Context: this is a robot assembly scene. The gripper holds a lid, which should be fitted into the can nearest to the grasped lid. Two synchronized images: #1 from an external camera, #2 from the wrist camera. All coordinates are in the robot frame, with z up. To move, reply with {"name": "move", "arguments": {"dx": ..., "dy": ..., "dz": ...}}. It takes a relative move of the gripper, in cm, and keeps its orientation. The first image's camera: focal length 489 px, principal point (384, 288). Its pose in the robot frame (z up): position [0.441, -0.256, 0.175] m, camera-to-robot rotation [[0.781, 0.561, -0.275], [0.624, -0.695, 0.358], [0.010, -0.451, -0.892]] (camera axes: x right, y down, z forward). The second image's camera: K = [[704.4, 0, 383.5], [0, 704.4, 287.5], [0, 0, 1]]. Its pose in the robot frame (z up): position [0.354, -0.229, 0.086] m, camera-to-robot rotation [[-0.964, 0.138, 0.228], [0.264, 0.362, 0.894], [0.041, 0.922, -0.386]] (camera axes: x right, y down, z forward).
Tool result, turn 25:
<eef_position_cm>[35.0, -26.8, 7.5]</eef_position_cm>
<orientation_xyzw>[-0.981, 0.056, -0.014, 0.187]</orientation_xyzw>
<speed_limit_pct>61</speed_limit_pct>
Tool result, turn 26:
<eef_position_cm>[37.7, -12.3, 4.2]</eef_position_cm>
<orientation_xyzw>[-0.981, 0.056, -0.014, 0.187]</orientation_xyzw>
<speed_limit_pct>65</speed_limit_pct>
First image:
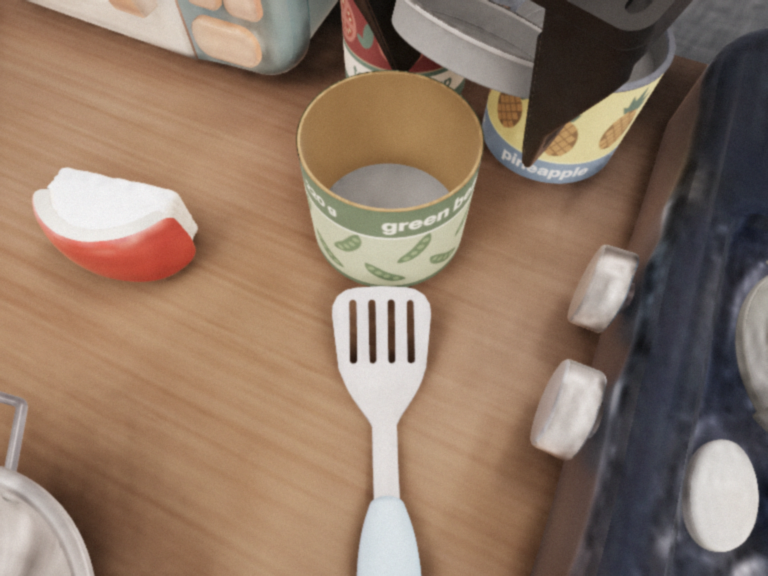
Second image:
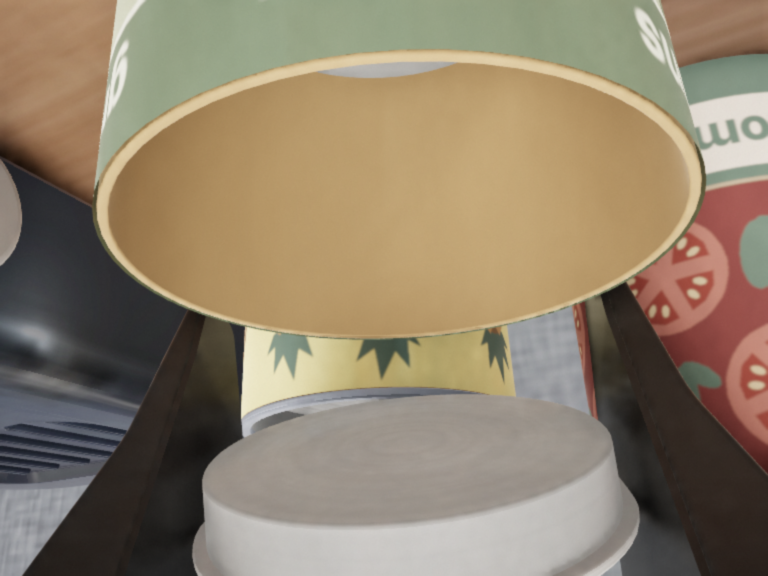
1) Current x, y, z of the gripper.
[37.7, -12.3, 4.2]
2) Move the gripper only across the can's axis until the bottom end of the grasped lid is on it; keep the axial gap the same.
{"name": "move", "arguments": {"dx": -0.8, "dy": -3.4, "dz": 0.0}}
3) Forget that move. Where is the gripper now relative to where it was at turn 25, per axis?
[2.7, 14.5, -3.3]
